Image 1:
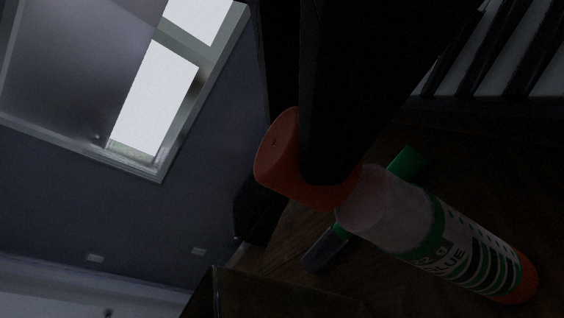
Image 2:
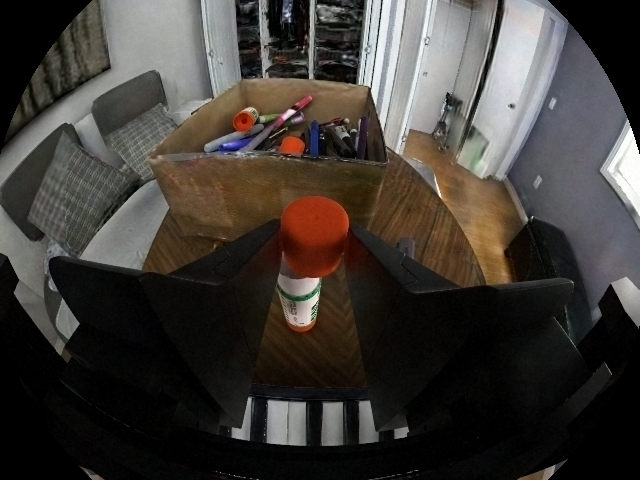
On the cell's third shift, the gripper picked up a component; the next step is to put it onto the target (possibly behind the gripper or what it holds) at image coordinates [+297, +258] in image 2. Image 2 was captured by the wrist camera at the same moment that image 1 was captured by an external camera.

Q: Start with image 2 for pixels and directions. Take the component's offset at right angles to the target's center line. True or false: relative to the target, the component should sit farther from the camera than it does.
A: True
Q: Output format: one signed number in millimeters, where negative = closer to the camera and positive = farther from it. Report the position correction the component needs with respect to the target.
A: 2.1
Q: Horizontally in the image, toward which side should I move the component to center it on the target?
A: The left.
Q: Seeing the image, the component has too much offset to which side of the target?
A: The right
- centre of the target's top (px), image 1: (359, 196)
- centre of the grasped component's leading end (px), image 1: (332, 174)
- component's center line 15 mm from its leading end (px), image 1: (296, 154)
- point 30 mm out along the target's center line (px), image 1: (282, 154)
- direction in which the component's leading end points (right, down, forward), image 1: [0.82, 0.43, 0.39]
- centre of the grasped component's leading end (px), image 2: (312, 252)
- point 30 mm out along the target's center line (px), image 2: (295, 215)
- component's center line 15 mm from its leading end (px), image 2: (314, 231)
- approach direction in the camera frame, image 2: [-0.05, 0.59, 0.80]
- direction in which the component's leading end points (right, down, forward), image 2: [-0.06, 0.60, 0.80]
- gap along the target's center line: 7.9 mm
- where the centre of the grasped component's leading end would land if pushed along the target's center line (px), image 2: (312, 261)
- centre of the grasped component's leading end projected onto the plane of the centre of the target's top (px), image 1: (349, 183)
